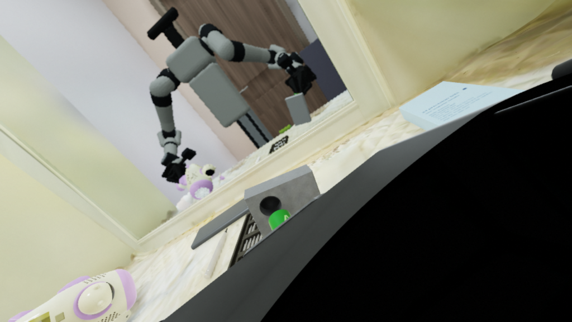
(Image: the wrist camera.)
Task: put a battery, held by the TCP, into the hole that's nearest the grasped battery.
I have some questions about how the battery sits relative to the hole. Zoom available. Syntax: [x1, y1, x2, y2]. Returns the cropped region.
[220, 150, 320, 250]
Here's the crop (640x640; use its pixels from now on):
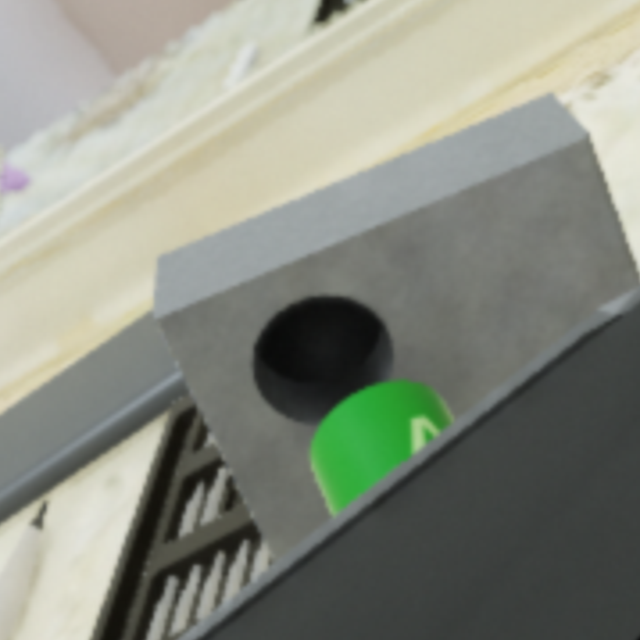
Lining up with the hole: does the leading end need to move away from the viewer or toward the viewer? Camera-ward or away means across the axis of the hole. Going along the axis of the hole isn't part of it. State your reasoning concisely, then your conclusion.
Leading end at [374, 426], hole at [323, 360]
Gap along the axis ≈ 29.8 mm
Pushed straight in, it lands at [342, 298]
Its miss has a component of 56.7 px toward the viewer
Scale that way ≈ 7.7 px/mm
Offset = 56.7 / 7.7 = 7.4 mm
Answer: away
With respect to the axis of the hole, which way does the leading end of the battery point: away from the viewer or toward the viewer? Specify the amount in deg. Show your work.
Leading end at [374, 426]
10 mm back along its center line: [412, 503]
If it were straight, that would be at [388, 483]
The difference has a component of 28.8 px away from the viewer
At about 9.7 px/mm, that's 28.8 / 9.7 = 3.0 mm
Its tail end leans asin(3.0 / 10) = 17° that way, so its leading end points toward the viewer
Answer: 17 degrees toward
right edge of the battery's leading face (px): [441, 400]
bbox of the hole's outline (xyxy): [252, 295, 394, 424]
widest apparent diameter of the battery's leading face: 147 px
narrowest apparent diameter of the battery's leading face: 97 px
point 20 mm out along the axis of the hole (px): [340, 448]
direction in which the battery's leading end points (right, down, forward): [-0.37, -0.48, 0.79]
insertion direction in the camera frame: [-0.16, -0.26, 0.95]
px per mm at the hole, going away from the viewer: 7.6
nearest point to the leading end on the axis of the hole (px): [351, 501]
